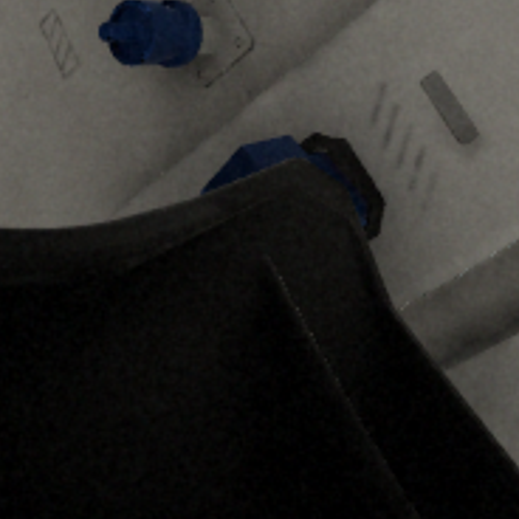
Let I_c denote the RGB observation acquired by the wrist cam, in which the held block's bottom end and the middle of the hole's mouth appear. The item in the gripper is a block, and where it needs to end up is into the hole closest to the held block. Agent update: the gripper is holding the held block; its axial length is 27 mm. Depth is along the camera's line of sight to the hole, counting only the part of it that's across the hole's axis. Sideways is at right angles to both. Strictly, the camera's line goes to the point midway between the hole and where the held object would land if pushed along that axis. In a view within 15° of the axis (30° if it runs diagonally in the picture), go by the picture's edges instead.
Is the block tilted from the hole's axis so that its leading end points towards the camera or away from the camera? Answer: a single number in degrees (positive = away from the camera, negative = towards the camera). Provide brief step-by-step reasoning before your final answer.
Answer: Leading end at [332, 189]
10 mm back along its center line: [308, 199]
If it were straight, that would be at [307, 198]
The difference has a component of 1.0 px towards the camera
At about 4.85 px/mm, that's 1.0 / 4.85 = 0.2 mm
Its back end leans asin(0.2 / 10) = 1° that way, so its leading end points away from the camera
Final answer: +1
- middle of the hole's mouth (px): [336, 190]
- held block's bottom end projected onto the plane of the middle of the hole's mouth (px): [335, 187]
